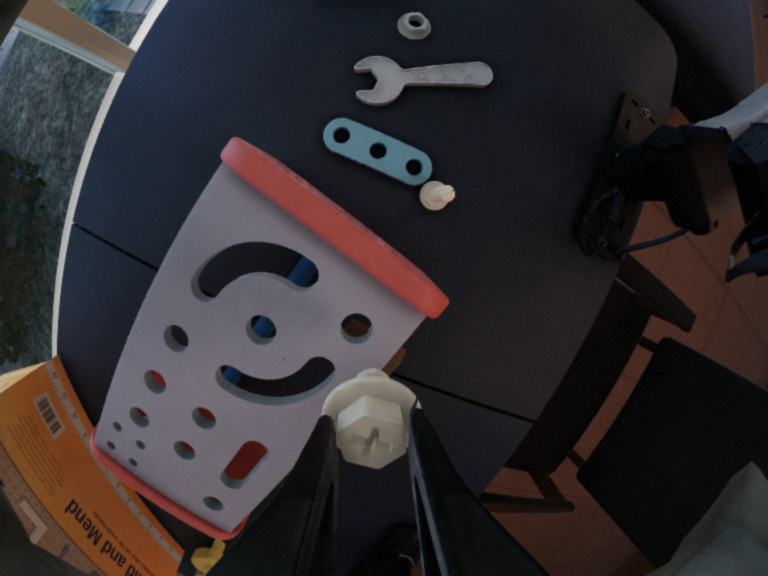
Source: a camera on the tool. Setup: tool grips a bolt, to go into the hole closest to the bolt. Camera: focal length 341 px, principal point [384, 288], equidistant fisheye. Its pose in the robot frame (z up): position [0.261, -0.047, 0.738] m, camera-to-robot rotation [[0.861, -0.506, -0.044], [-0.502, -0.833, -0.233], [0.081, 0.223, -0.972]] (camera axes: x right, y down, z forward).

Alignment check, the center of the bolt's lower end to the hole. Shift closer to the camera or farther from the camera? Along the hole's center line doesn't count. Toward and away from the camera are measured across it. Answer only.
closer
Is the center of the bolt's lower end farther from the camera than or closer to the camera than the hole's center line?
farther
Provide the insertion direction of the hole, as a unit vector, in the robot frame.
[0.00, 0.00, -1.00]
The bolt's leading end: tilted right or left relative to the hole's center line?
right
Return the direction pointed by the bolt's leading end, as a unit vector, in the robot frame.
[0.07, -0.01, -1.00]
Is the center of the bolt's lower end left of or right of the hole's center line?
right
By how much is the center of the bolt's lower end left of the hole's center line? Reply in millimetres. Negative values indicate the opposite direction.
-5
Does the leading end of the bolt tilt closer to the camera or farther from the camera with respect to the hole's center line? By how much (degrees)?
1° closer
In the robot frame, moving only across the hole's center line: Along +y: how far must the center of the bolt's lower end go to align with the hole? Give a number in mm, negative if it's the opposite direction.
11
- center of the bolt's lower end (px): [371, 381]
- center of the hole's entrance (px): [356, 328]
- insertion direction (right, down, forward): [-0.08, -0.22, 0.97]
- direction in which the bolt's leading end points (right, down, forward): [-0.02, -0.25, 0.97]
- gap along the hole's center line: 35 mm
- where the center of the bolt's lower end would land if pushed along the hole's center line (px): [368, 347]
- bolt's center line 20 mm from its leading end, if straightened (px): [374, 409]
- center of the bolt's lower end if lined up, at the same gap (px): [356, 359]
